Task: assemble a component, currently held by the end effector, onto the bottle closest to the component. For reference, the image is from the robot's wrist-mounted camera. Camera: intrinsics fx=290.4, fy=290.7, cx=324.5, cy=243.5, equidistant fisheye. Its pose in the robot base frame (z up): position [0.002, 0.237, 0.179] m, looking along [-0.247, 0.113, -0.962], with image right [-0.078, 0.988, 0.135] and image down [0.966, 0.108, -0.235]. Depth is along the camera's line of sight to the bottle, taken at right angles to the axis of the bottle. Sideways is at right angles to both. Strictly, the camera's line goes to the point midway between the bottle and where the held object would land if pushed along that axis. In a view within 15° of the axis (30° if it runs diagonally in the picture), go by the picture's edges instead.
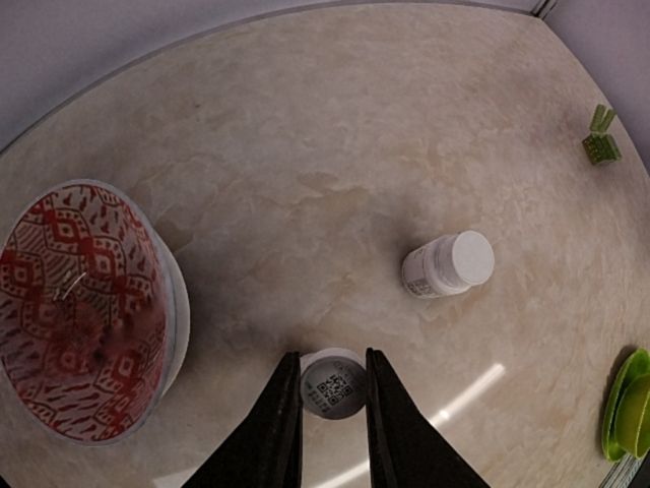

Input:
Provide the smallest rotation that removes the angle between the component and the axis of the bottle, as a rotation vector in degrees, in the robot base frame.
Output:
[-10, -6, 0]
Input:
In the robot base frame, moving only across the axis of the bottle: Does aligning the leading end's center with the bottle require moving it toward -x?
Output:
No
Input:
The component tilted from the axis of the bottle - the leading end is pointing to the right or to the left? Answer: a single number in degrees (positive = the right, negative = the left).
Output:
+12
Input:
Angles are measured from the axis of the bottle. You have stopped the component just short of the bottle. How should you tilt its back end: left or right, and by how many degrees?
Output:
Right, 12°
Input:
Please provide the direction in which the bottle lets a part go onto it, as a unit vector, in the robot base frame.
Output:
[0.00, 0.00, -1.00]
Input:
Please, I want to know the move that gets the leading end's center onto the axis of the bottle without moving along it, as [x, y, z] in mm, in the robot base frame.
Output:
[12.8, -0.1, 0.0]
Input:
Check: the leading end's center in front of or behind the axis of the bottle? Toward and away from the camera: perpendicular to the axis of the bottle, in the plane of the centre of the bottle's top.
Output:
In front
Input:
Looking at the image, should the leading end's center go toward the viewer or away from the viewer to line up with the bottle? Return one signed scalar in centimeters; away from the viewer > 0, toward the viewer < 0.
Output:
+1.04
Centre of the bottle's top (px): (325, 396)
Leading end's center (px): (335, 379)
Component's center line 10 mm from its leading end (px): (335, 388)
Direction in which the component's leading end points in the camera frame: [0.05, 0.15, 0.99]
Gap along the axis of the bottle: 1.95 cm
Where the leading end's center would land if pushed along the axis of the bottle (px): (328, 370)
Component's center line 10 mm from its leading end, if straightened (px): (340, 385)
